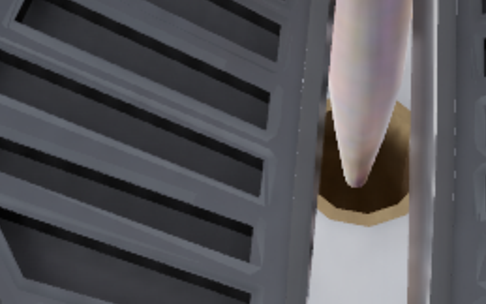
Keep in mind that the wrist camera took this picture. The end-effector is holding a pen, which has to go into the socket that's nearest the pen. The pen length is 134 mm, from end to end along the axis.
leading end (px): (355, 177)
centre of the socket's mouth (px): (362, 157)
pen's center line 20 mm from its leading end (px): (365, 80)

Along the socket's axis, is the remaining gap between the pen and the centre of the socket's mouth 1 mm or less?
yes
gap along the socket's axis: 0 mm
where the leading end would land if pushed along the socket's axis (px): (355, 179)

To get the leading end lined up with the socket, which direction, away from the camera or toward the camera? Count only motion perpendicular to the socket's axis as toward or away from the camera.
away

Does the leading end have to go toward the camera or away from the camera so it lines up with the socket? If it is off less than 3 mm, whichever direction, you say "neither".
neither
